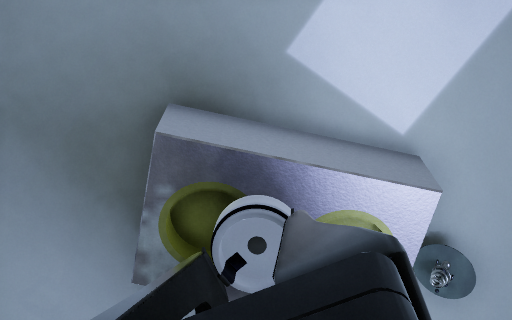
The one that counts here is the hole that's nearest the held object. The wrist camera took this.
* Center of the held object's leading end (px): (258, 236)
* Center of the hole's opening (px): (210, 228)
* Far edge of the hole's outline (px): (208, 265)
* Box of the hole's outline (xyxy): [166, 188, 254, 265]
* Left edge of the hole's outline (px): (165, 225)
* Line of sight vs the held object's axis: 21°
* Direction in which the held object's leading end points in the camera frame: [0.05, -0.22, 0.97]
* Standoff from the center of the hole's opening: 5 mm
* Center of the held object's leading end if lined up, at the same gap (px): (208, 237)
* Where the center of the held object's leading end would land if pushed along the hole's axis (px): (258, 227)
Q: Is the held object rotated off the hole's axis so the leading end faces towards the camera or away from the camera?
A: Away
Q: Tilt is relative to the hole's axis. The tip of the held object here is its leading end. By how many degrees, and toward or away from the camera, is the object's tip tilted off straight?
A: 10 degrees, away from the camera.
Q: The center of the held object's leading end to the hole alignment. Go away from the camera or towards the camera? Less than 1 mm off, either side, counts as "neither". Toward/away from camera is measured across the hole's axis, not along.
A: Away
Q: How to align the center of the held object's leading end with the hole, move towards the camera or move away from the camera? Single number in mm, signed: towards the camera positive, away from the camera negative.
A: -2
